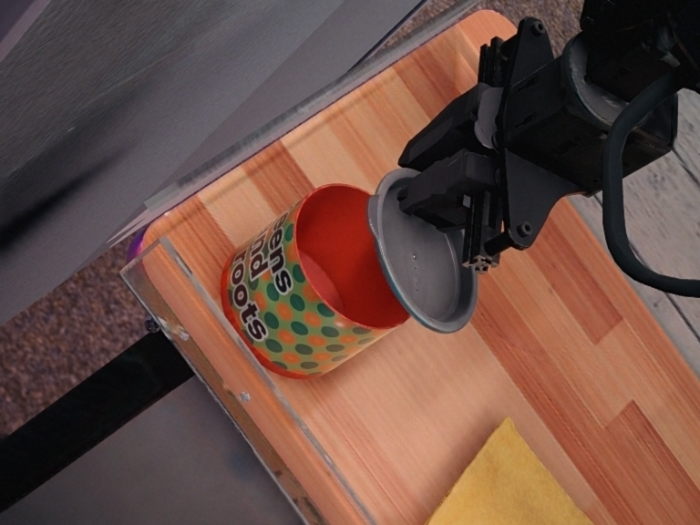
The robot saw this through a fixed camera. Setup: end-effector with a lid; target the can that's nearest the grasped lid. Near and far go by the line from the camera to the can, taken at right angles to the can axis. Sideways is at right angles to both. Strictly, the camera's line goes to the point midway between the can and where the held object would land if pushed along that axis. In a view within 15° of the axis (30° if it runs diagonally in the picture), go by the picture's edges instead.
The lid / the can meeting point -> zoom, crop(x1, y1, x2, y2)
crop(190, 90, 550, 450)
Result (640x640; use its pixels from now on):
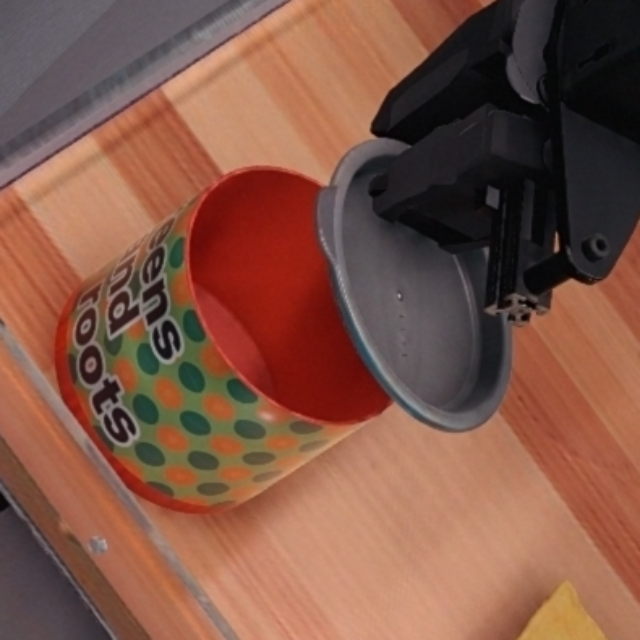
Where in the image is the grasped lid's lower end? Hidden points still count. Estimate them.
(399, 292)
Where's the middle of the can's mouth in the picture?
(302, 293)
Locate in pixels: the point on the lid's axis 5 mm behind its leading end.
(418, 285)
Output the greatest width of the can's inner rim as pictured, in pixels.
277
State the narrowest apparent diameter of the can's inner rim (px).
192
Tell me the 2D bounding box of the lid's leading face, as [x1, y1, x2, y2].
[320, 170, 475, 416]
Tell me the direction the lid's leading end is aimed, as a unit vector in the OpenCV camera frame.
[-0.78, 0.30, 0.54]
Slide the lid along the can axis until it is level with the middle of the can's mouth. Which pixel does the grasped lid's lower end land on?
(320, 346)
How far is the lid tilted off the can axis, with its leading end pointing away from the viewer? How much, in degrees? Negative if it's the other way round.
-11
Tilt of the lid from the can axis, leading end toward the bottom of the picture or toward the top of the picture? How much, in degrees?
12 degrees up
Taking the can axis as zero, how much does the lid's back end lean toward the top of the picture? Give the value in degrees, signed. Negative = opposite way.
-12
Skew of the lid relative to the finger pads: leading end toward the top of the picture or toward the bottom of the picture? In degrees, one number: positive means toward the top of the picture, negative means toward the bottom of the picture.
-4
